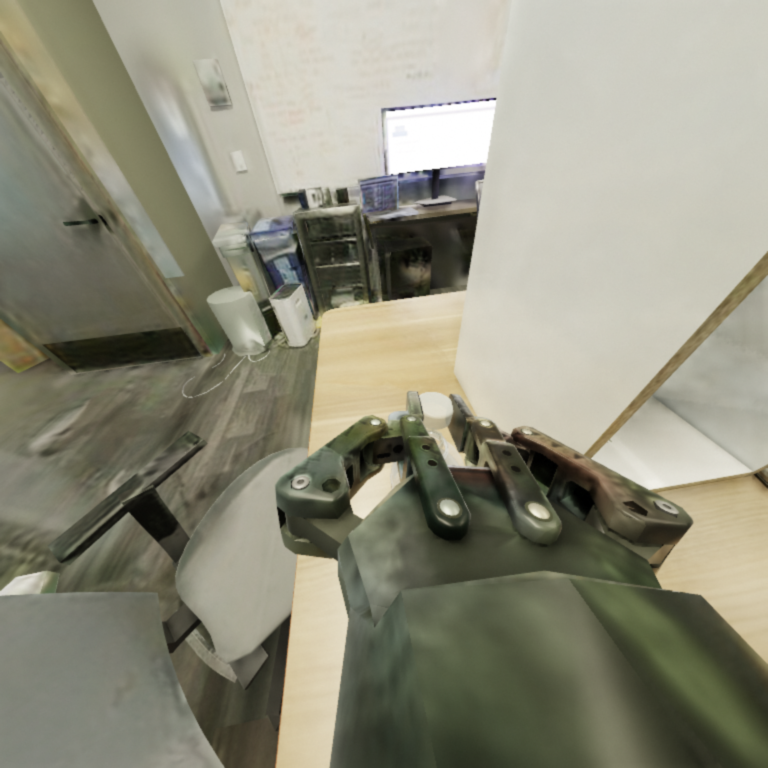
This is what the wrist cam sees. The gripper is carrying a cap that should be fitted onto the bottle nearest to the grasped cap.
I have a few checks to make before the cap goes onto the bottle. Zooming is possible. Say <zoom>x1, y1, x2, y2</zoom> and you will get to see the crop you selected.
<zoom>390, 380, 490, 480</zoom>
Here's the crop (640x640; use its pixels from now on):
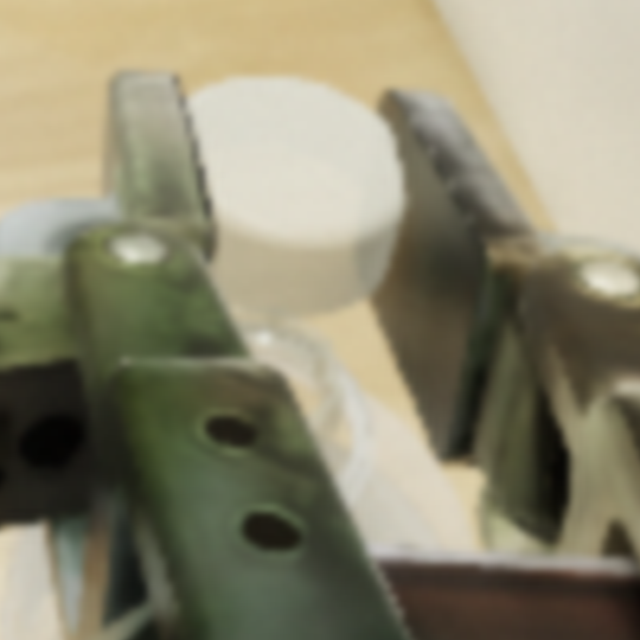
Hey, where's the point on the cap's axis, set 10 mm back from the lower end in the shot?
[287, 158]
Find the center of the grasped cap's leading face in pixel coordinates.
[271, 226]
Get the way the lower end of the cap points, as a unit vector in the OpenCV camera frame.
[-0.04, 0.78, 0.62]
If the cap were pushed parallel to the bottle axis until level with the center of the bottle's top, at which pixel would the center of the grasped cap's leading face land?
[258, 365]
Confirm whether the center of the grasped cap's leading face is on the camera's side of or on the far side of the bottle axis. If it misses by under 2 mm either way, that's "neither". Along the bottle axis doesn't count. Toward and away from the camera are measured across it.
neither
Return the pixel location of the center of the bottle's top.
[257, 371]
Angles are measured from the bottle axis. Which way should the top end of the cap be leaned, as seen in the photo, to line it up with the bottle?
Left
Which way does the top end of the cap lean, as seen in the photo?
Right
